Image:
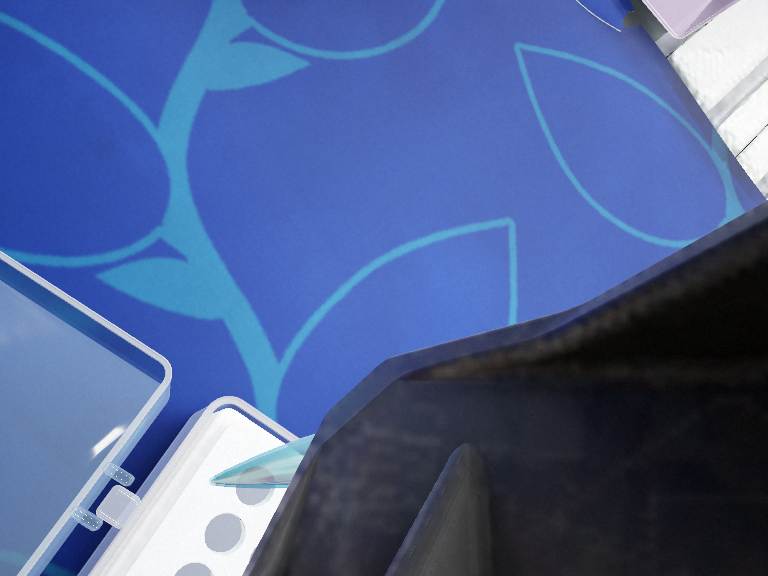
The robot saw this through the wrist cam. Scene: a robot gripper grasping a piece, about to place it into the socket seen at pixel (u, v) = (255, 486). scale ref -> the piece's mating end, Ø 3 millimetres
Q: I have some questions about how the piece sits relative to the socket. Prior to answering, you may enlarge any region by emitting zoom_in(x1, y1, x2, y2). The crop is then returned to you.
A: zoom_in(110, 366, 320, 576)
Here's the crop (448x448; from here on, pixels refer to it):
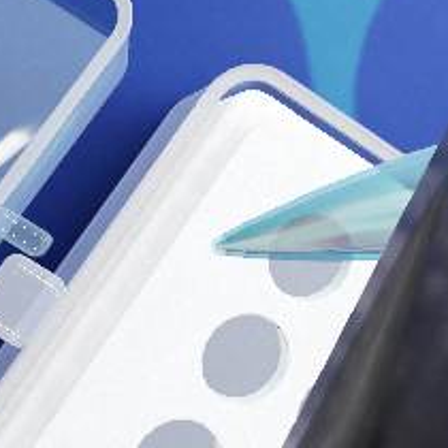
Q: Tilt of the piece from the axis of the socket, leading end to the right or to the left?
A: left
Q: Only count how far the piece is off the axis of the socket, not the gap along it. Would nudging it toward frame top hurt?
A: Yes
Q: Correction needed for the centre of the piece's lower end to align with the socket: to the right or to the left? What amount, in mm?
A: 9.4 mm right
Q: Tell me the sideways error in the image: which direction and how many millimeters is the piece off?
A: Left, 9.4 mm
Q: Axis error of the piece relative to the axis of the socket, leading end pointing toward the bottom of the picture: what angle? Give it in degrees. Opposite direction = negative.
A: 7
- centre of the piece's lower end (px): (218, 246)
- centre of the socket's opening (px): (310, 257)
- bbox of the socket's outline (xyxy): [268, 215, 350, 301]
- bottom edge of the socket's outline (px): (308, 301)
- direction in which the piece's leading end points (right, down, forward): [-0.53, 0.30, 0.79]
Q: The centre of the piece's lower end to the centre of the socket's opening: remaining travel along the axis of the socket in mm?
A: Hard to tell when looking along the axis: probably 0 to 13 mm. A look from the side would settle it.
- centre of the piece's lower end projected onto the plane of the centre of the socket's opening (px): (209, 241)
